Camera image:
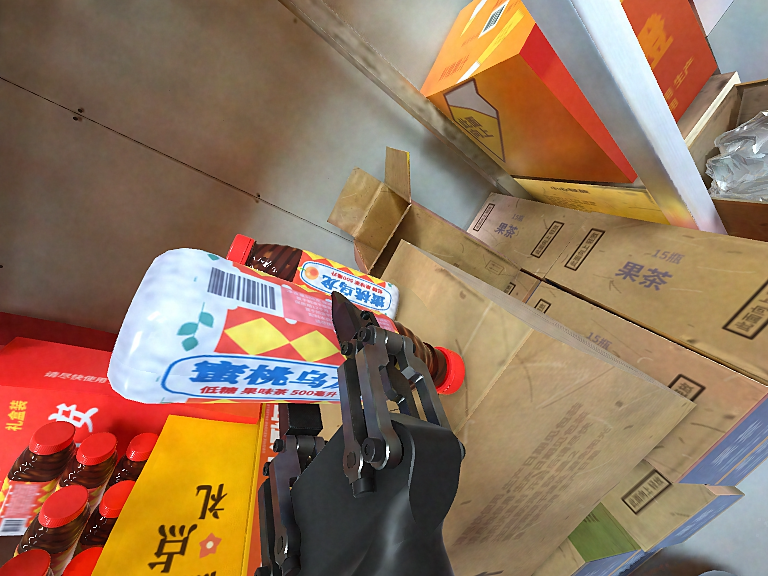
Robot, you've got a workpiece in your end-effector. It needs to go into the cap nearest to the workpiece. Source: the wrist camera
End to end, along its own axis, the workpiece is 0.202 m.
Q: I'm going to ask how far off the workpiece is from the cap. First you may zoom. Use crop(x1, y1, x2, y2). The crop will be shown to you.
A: crop(320, 250, 510, 440)
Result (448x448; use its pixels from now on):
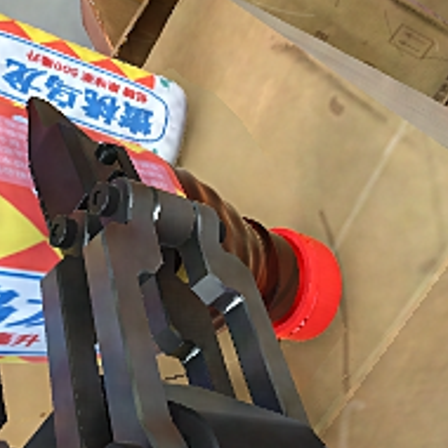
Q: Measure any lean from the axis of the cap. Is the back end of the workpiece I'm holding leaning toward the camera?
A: Yes.
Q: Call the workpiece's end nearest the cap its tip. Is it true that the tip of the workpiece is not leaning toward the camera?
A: Yes
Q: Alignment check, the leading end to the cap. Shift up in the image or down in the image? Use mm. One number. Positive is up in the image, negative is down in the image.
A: -0.1
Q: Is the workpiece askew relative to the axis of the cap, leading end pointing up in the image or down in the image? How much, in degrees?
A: 3 deg up
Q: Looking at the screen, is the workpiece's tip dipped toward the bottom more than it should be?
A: No
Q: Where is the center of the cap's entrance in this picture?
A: (272, 279)
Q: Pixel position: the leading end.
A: (262, 276)
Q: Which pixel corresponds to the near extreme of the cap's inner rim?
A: (304, 288)
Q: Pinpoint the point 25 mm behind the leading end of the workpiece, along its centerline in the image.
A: (216, 268)
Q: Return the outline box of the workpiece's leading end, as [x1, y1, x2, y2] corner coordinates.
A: [228, 230, 299, 324]
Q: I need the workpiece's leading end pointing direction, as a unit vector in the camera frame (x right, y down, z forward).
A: [0.74, 0.29, 0.60]
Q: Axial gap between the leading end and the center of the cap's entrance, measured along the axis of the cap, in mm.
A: 5.4 mm
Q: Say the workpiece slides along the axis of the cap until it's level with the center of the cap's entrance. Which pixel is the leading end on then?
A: (272, 279)
